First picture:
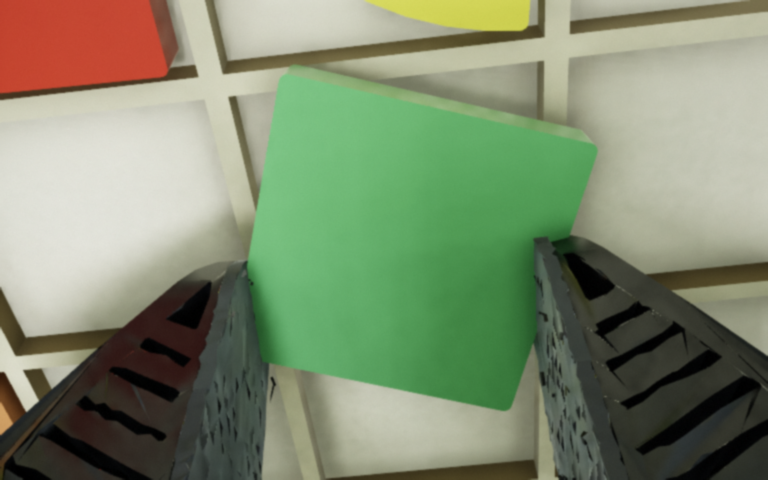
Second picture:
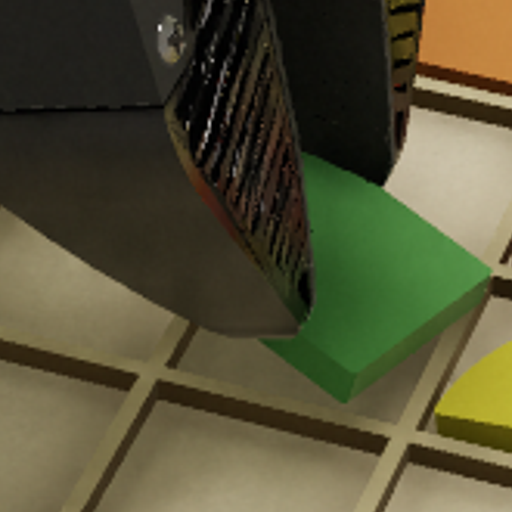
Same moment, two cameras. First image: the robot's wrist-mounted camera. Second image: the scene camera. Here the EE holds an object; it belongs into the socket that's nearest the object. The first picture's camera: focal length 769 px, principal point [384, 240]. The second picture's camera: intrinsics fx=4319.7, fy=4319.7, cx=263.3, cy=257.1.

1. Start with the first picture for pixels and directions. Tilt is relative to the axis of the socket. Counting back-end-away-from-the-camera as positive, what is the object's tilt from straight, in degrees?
-13 degrees
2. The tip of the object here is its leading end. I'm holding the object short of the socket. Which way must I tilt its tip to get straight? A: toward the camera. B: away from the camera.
A
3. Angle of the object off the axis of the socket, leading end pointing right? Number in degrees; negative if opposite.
2
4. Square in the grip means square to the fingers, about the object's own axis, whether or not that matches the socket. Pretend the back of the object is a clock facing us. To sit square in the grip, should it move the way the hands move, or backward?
It should move backward, 18°.
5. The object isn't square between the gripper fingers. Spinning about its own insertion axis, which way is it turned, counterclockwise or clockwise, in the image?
clockwise
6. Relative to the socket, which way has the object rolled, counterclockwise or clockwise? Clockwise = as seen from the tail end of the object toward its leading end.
Clockwise
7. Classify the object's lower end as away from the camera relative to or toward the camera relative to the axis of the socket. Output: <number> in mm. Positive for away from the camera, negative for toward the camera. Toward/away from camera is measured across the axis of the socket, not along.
-0.6
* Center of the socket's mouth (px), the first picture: [399, 210]
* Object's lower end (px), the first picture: [404, 236]
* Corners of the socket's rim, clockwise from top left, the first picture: [225, 94], [545, 59], [541, 304], [283, 330]
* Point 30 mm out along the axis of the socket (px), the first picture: [418, 454]
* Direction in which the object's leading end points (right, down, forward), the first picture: [0.02, -0.37, 0.93]
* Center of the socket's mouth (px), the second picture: [321, 318]
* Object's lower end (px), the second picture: [325, 285]
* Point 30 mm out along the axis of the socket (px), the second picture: [324, 112]
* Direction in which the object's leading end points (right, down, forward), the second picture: [-0.23, 0.70, 0.67]
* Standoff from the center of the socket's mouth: 5.4 mm
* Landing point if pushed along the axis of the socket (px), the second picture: [325, 321]
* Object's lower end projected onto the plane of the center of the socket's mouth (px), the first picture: [401, 205]
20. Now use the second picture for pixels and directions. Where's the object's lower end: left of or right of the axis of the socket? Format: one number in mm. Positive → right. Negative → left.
0.4
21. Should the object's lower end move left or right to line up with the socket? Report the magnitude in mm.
Left, 0.4 mm
